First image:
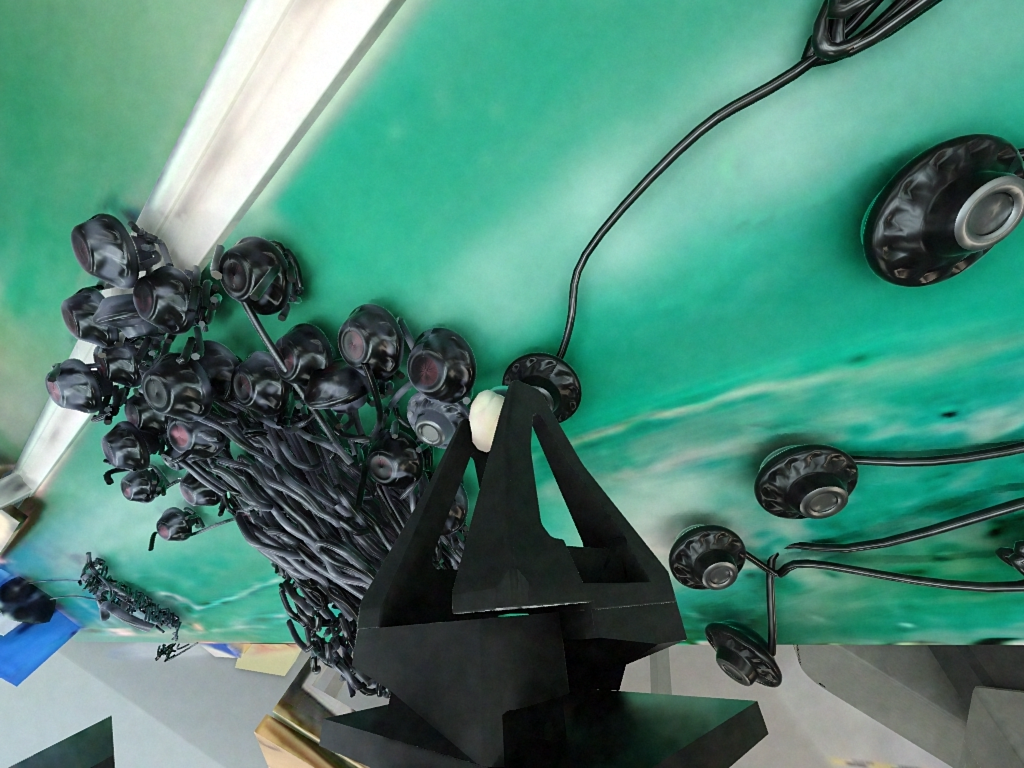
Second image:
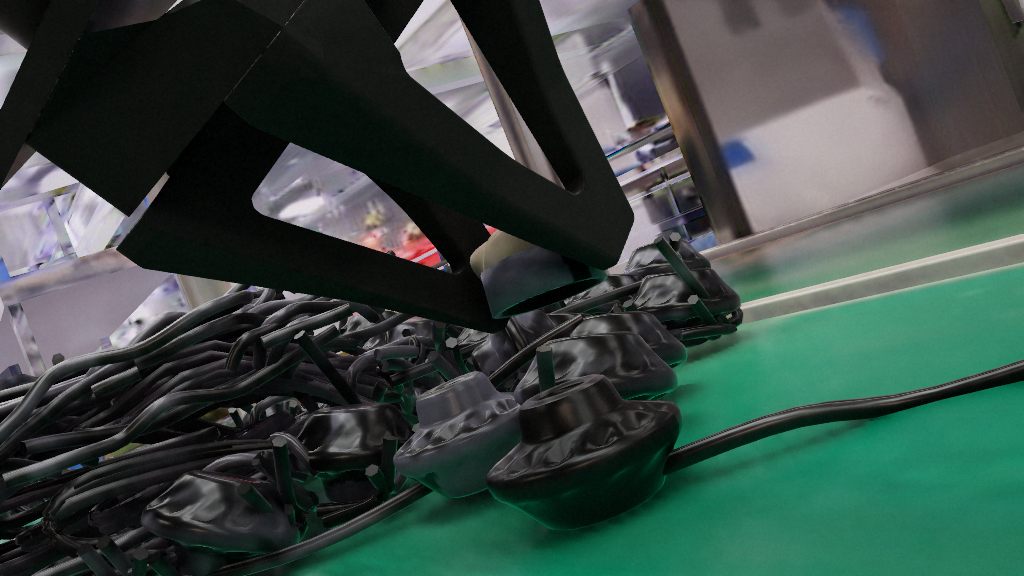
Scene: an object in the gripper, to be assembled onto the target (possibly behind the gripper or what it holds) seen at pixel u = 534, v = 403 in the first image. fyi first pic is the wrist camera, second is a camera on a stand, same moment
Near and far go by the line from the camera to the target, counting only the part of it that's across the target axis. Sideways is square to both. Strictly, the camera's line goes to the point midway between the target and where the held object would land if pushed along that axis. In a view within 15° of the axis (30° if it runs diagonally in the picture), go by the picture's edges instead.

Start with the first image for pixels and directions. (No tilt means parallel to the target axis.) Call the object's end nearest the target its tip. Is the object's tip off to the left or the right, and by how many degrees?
The right, 9°

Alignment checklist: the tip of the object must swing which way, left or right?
left

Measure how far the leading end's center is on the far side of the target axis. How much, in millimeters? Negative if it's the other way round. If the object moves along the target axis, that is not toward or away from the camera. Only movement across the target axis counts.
-1.7
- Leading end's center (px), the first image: (508, 411)
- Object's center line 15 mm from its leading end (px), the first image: (491, 430)
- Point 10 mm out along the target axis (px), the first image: (529, 414)
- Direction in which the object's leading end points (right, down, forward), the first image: [0.44, -0.41, 0.80]
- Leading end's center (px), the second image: (550, 297)
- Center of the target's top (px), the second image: (560, 389)
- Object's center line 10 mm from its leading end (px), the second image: (533, 252)
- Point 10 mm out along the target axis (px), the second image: (541, 342)
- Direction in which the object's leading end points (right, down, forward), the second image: [0.33, 0.93, -0.15]
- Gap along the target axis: 17.3 mm
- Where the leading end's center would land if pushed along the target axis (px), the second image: (581, 376)
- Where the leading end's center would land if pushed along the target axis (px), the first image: (519, 392)
